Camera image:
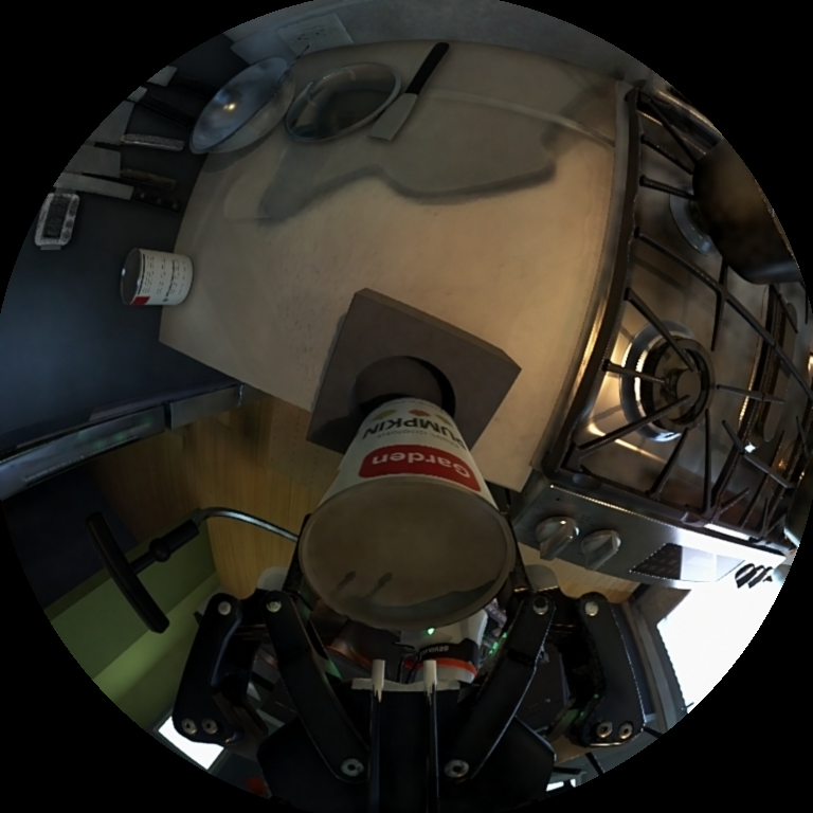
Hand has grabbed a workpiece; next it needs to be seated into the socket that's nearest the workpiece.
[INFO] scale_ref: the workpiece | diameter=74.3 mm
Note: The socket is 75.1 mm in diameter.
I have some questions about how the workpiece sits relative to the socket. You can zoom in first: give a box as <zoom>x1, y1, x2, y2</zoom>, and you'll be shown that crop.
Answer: <zoom>220, 290, 630, 700</zoom>
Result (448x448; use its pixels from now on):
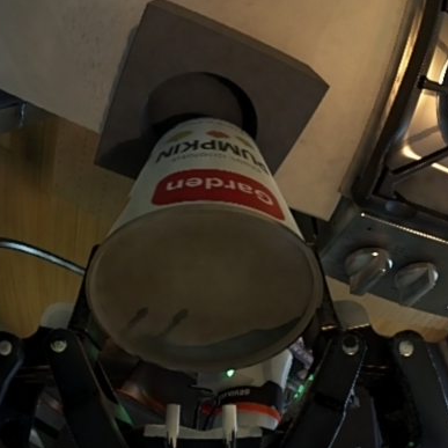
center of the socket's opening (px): (198, 128)
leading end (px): (205, 176)
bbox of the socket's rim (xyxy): [139, 71, 257, 176]
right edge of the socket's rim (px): (257, 130)
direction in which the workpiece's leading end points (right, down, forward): [0.01, -0.23, 0.97]
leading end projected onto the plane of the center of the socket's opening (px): (205, 161)
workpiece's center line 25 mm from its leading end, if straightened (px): (205, 202)
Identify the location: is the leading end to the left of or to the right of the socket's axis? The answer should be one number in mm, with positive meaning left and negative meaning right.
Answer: -5.4
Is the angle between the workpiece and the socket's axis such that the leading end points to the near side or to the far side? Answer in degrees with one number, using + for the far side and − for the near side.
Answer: 14
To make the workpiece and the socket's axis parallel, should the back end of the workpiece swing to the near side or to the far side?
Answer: far side
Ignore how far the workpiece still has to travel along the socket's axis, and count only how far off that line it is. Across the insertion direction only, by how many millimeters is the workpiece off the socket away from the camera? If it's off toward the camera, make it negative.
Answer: +24.2 mm
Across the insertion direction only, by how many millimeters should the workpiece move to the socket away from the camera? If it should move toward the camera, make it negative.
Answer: -24.2 mm
